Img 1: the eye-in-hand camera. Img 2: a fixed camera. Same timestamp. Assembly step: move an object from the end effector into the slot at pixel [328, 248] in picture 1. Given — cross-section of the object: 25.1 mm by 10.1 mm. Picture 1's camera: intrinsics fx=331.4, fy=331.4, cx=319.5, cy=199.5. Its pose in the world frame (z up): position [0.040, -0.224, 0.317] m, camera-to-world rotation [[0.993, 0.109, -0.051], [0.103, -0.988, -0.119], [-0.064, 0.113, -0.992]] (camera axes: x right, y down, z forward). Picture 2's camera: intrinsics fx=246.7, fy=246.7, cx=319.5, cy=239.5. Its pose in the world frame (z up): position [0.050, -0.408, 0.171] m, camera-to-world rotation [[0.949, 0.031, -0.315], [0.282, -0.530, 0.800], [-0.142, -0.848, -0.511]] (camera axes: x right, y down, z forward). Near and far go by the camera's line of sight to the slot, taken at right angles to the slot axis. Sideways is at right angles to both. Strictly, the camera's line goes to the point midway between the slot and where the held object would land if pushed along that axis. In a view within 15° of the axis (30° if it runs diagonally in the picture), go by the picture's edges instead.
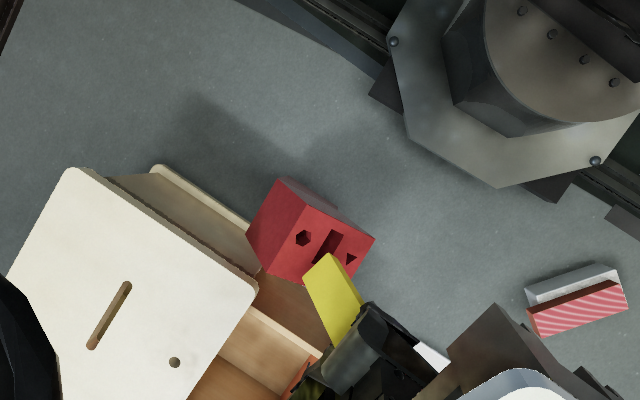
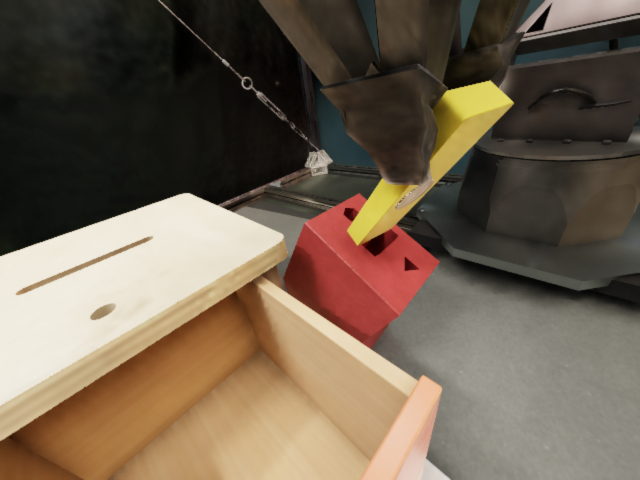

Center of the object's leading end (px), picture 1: [319, 267]
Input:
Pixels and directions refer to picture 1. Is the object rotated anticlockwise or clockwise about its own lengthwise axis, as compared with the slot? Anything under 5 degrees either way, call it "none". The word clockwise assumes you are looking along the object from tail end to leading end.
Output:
Clockwise
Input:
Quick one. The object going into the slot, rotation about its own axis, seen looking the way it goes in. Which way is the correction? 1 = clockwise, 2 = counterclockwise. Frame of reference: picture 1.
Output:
2
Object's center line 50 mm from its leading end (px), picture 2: [425, 163]
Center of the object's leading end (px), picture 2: [369, 230]
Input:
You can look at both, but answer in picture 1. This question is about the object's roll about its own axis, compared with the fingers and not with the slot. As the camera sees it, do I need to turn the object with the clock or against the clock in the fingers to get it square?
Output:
against
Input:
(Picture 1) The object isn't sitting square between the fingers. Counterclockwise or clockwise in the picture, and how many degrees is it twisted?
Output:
Clockwise, 11°
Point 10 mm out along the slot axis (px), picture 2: [388, 227]
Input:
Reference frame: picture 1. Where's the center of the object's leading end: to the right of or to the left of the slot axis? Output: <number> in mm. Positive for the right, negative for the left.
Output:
-12.6
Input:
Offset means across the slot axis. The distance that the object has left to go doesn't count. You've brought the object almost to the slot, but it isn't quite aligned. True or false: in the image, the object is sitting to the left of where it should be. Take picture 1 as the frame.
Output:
True
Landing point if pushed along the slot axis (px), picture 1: [313, 260]
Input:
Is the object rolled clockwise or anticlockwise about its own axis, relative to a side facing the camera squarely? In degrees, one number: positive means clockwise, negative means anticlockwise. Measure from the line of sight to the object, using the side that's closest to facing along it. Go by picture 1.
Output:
-20
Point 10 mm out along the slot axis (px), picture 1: [334, 255]
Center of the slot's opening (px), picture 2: [379, 238]
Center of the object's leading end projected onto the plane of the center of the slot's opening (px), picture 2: [362, 240]
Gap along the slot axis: 9.1 mm
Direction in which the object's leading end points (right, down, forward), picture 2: [-0.22, 0.44, 0.87]
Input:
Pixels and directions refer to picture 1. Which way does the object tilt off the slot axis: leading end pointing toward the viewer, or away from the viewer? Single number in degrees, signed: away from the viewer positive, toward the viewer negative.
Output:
-9
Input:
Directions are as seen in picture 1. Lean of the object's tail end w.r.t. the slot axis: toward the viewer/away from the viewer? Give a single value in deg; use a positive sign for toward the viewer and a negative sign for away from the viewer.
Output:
-9
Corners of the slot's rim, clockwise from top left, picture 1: [331, 228], [344, 235], [324, 268], [310, 262]
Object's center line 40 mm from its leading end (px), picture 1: [345, 315]
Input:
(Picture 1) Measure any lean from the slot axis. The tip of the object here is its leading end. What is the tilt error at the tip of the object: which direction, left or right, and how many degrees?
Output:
Right, 9°
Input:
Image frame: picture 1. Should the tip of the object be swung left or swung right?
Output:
It should be swung left.
